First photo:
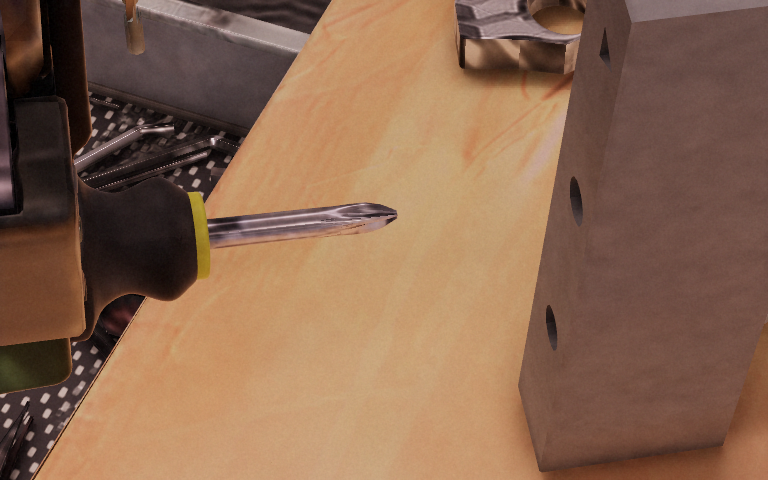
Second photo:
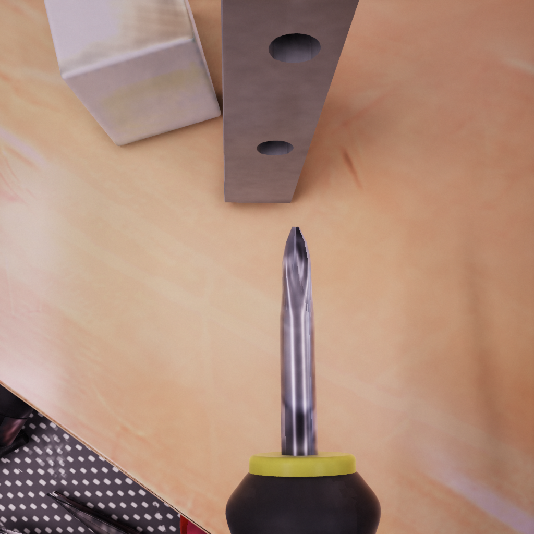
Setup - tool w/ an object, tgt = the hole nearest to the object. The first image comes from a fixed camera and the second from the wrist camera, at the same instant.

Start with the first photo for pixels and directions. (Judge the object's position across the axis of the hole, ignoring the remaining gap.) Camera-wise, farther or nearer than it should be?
Nearer
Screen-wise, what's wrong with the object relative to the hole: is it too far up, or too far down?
It's too far up on the screen.
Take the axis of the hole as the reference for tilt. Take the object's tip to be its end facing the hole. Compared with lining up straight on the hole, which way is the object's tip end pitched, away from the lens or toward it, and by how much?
Away from the lens, 2°
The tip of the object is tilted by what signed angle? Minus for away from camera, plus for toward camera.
-2°
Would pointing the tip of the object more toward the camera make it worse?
No
